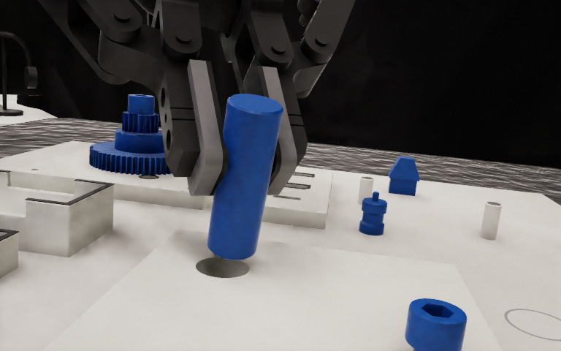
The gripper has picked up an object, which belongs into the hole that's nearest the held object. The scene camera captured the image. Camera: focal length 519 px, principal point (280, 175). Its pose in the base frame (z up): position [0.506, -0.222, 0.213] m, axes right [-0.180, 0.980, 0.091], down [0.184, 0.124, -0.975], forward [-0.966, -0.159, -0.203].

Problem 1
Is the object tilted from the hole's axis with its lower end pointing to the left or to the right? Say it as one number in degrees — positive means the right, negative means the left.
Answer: -4

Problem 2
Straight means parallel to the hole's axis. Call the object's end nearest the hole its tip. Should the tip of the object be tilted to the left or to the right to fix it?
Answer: The tip should be tilted to the right.

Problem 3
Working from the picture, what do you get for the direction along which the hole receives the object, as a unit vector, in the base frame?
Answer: [0.00, 0.00, -1.00]

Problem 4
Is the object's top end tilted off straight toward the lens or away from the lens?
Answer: Toward the lens, 14 degrees.

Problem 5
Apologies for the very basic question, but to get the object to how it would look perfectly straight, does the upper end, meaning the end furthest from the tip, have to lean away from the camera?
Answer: Yes

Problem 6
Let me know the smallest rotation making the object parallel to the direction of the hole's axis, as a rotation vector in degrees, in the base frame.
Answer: [8, -12, 0]

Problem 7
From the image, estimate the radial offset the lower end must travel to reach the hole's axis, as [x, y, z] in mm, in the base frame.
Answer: [2.8, -1.6, 0.0]

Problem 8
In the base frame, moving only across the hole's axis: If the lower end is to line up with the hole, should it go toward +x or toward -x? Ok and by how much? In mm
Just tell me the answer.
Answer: 2.8 mm +x

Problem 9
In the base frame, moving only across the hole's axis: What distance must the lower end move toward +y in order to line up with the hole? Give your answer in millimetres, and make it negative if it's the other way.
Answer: -1.6

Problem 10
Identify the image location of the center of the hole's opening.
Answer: (223, 266)

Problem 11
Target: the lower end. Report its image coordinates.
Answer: (231, 246)

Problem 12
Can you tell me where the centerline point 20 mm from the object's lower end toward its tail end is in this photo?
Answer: (240, 191)

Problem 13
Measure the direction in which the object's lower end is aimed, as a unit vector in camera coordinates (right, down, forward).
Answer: [-0.18, 0.89, 0.42]

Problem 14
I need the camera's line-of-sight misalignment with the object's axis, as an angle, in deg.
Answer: 56

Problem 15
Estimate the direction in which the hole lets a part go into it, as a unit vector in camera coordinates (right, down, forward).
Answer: [-0.09, 0.98, 0.20]
